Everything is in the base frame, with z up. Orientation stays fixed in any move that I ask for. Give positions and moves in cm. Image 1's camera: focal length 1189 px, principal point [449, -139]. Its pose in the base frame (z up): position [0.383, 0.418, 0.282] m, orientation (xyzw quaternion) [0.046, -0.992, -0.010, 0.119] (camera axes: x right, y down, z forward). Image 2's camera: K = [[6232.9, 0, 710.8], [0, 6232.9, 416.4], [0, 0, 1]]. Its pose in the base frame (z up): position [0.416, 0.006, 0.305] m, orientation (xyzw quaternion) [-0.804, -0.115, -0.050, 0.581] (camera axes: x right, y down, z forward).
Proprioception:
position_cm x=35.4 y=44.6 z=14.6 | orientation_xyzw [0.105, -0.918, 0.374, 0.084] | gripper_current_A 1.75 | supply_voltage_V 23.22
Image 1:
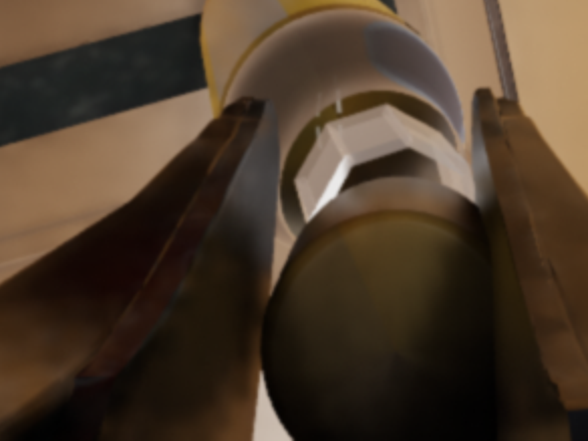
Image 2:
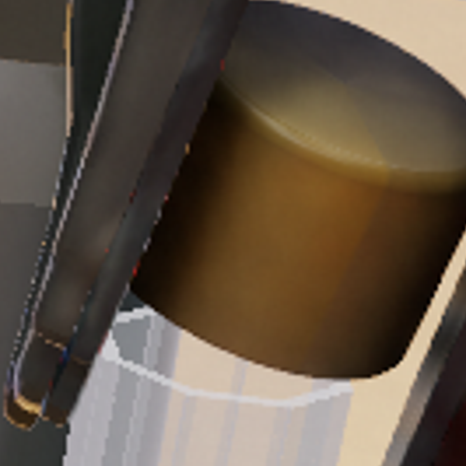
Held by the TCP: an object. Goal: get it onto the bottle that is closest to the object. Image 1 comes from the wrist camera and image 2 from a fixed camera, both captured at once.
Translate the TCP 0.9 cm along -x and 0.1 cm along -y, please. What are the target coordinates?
x=34.5 y=44.5 z=14.6

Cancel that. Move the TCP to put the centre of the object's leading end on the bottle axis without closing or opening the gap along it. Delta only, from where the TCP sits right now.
x=0.0 y=-0.7 z=0.0
